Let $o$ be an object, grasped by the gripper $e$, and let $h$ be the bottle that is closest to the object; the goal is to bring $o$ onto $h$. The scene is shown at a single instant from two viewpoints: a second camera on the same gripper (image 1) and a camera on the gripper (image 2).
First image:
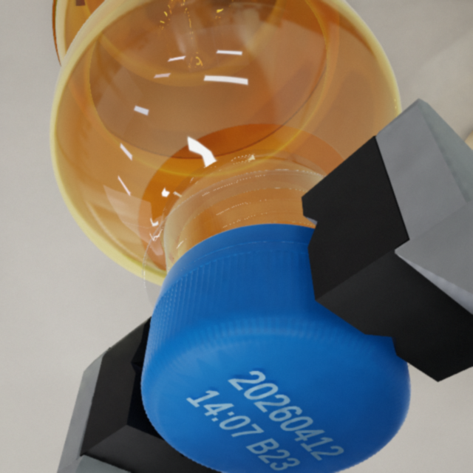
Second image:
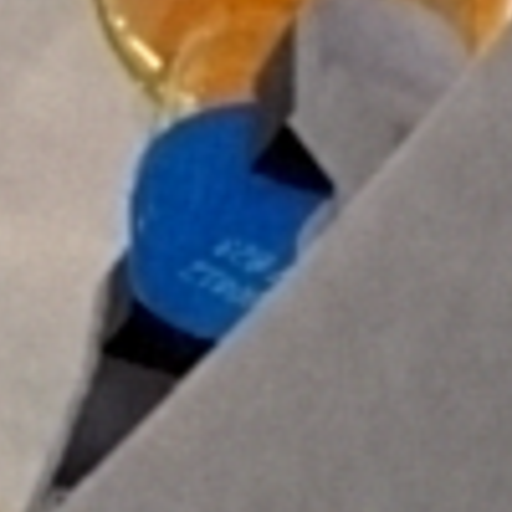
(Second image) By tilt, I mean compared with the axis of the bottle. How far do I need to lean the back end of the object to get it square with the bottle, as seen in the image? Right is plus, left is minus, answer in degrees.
-13°
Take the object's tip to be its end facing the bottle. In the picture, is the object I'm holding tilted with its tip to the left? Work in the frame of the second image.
Yes
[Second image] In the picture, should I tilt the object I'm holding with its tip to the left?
No
